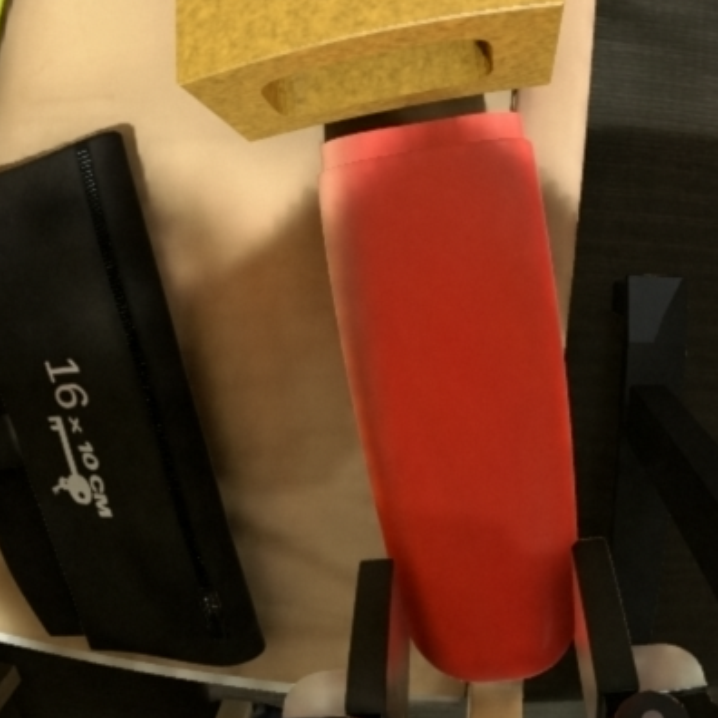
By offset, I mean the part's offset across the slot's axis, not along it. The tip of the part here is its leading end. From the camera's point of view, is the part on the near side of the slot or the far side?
The far side.

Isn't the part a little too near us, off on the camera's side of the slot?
No

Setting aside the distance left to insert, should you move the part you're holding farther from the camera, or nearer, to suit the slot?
Nearer

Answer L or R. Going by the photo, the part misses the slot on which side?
R

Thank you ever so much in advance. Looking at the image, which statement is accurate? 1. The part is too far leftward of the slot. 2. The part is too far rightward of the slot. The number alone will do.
2
